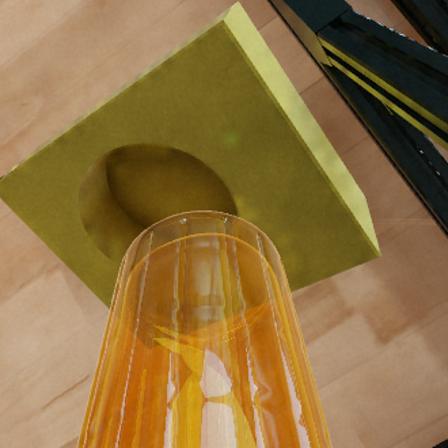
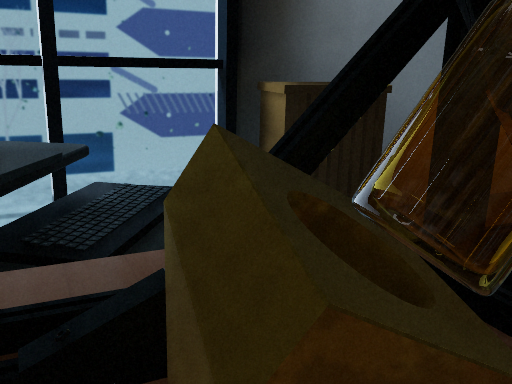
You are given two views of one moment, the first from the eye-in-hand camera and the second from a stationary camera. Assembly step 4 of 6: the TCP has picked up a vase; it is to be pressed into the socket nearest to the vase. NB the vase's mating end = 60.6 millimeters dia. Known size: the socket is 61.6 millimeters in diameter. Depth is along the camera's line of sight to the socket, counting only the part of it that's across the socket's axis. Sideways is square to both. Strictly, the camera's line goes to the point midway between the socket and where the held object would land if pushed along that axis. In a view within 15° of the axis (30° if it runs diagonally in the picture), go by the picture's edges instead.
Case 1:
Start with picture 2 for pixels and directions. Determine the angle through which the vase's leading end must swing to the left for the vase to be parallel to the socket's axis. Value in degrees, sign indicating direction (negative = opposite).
2.9
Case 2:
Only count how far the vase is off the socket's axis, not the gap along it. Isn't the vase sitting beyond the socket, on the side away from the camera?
Yes
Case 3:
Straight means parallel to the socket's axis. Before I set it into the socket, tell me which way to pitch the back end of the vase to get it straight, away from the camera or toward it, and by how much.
Toward the camera by 11.2°
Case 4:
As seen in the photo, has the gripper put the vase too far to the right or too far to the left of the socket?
It has put it too far to the right.
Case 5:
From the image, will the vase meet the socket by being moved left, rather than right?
Yes
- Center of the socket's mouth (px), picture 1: [157, 217]
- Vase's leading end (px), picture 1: [202, 273]
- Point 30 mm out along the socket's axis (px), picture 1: [130, 273]
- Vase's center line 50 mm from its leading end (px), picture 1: [204, 399]
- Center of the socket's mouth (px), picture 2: [360, 244]
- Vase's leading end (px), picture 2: [413, 250]
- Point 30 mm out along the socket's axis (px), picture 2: [415, 174]
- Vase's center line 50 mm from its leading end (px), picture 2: [494, 139]
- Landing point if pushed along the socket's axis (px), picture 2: [403, 262]
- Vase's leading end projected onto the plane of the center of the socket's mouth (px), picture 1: [205, 262]
